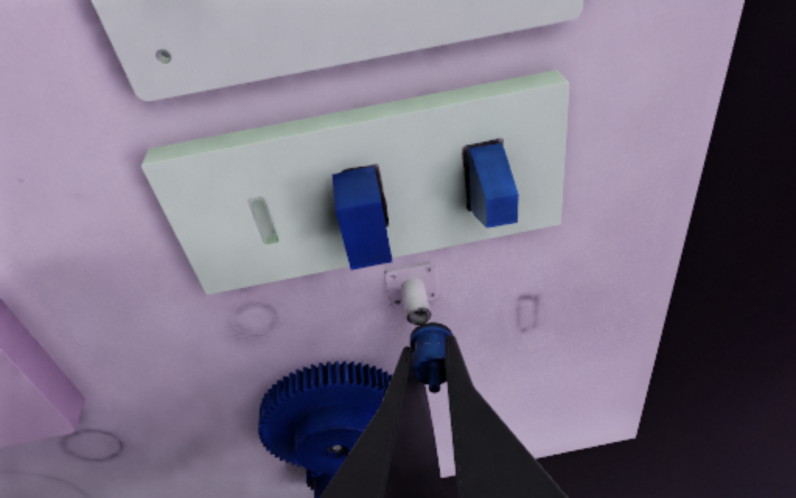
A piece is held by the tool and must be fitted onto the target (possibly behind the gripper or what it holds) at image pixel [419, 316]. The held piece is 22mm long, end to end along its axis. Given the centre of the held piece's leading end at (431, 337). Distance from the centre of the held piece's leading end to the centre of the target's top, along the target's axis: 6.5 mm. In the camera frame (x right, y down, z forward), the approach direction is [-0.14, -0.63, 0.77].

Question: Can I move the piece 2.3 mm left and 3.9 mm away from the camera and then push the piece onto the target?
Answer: Not yet. That move goes the wrong way. Tilt the piece's back end 7.3° right and 5.4° away from the camera, pivoting on its leading end. Move the piece 2.3 mm left and 3.9 mm towards the camera. Then push it straight on.
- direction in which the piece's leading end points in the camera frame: [0.01, -0.58, 0.82]
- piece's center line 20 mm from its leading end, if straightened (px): (443, 387)
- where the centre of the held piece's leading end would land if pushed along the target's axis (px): (427, 323)
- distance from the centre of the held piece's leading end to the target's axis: 4.6 mm
